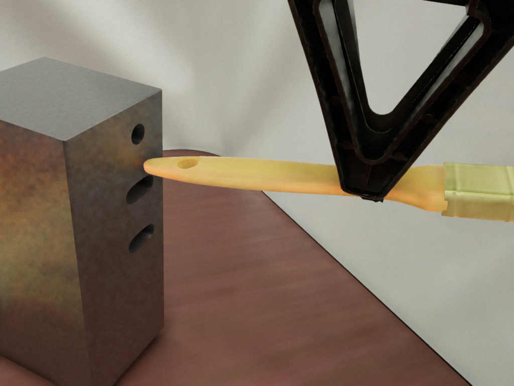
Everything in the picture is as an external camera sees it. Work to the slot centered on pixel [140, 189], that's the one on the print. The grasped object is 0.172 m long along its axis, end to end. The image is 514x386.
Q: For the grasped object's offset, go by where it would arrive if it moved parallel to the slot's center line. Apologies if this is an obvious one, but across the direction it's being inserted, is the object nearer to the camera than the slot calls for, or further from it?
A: nearer

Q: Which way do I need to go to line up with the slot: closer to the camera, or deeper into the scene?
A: Deeper into the scene.

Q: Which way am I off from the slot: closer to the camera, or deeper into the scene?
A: Closer to the camera.

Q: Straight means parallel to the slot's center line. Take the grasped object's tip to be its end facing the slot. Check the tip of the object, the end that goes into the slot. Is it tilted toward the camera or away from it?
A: Toward the camera

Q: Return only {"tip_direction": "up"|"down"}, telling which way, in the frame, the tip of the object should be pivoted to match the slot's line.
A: {"tip_direction": "up"}

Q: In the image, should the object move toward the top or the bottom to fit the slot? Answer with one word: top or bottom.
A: bottom

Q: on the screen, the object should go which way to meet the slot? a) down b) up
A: a
